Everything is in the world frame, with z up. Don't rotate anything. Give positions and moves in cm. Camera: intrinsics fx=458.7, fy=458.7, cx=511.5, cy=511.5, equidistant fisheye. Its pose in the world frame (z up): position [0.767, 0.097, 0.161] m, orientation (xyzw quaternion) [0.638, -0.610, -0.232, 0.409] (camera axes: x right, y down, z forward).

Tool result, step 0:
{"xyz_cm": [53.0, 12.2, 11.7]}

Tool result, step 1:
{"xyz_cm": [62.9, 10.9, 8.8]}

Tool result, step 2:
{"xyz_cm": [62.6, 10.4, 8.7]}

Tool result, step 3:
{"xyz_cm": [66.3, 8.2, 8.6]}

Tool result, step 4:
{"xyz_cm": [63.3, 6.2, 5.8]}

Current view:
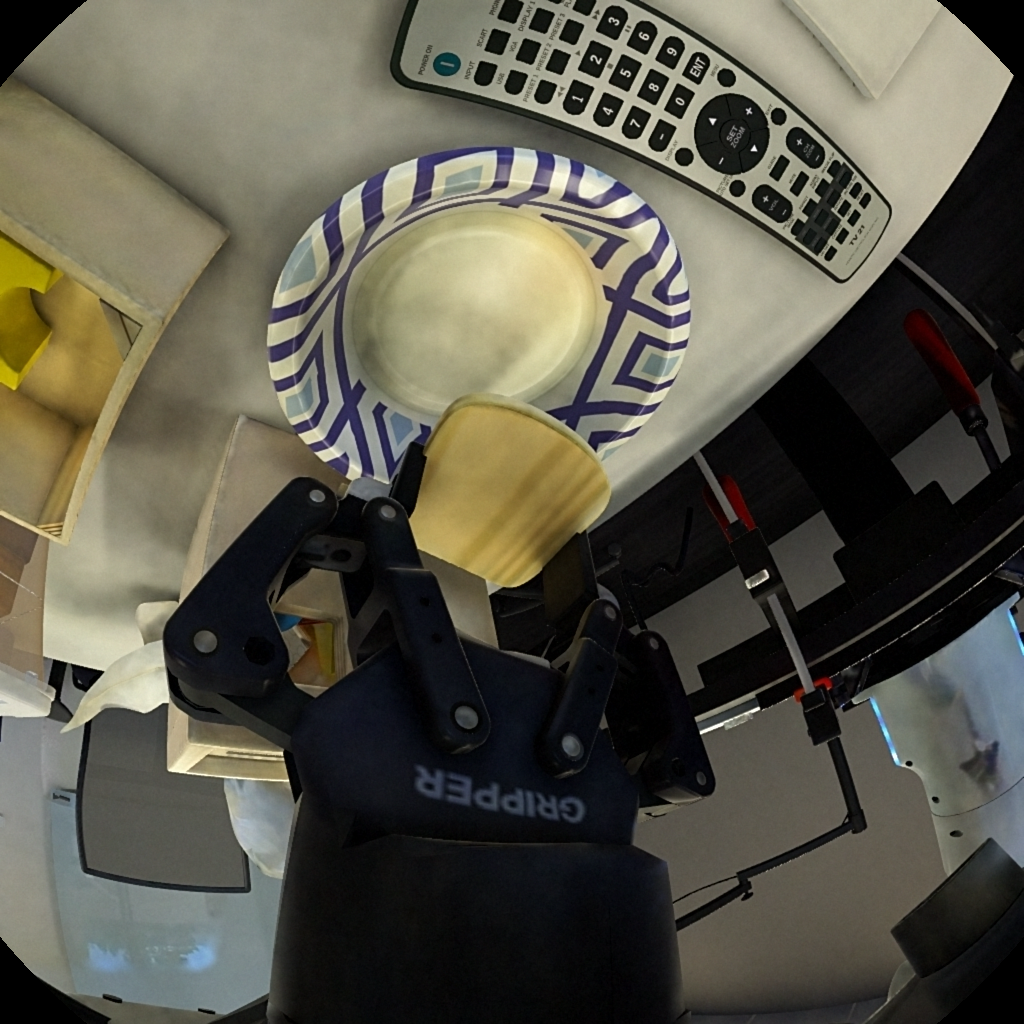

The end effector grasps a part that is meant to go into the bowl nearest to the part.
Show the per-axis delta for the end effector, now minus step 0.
[10.3, -6.0, -5.9]
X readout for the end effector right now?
63.3
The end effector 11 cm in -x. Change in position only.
[-11.0, 0.0, 0.0]
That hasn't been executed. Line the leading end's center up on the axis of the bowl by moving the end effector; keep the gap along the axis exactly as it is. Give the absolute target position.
[66.8, 6.5, 5.8]
